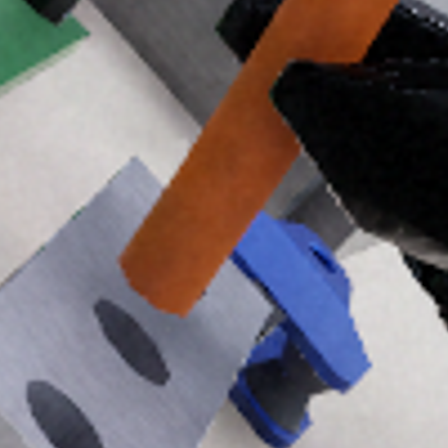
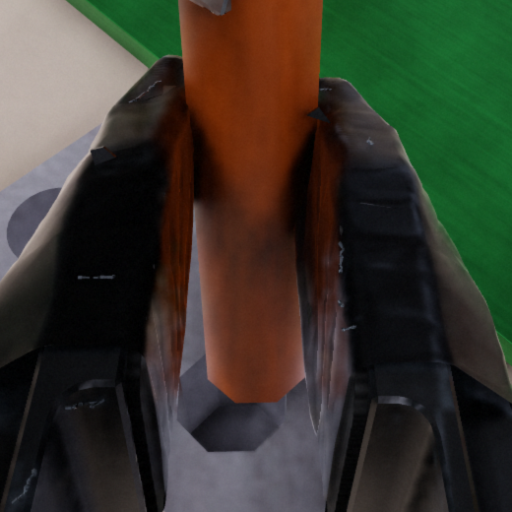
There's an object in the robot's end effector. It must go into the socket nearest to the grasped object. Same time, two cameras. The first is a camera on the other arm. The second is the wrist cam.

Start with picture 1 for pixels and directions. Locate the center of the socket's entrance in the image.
(131, 341)
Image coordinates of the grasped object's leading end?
(155, 282)
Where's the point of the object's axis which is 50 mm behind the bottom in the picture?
(314, 42)
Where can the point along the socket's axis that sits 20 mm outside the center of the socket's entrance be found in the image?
(212, 260)
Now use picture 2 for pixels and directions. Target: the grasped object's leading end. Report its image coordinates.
(256, 362)
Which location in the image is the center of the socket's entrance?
(232, 397)
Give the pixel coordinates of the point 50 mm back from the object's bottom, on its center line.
(253, 106)
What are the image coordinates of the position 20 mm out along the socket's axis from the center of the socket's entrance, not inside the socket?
(228, 345)
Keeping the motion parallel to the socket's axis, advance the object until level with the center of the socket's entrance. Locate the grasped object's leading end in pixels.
(257, 386)
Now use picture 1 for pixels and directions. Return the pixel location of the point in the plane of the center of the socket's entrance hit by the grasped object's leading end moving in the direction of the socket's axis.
(117, 321)
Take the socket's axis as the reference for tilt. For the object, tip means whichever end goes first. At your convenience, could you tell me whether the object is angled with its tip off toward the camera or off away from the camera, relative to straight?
Away
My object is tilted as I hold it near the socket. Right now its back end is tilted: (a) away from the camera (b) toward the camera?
b
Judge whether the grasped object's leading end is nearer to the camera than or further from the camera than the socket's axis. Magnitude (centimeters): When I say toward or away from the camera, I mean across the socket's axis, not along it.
Further, 0.14 cm
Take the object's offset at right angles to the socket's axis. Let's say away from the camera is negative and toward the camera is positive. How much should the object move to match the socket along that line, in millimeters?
+1.4 mm
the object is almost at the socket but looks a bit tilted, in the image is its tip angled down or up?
its tip is angled down.
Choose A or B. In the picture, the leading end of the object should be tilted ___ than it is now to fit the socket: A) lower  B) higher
B
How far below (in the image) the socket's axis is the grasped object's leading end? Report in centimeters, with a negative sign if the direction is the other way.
-0.42
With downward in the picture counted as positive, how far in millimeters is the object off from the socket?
-4.2 mm
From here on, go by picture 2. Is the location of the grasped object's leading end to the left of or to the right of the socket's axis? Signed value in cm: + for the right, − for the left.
0.42
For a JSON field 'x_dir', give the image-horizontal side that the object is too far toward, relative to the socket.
right
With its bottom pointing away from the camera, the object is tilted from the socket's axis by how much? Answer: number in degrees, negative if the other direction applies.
-12.9
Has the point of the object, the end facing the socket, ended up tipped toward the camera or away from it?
Toward the camera
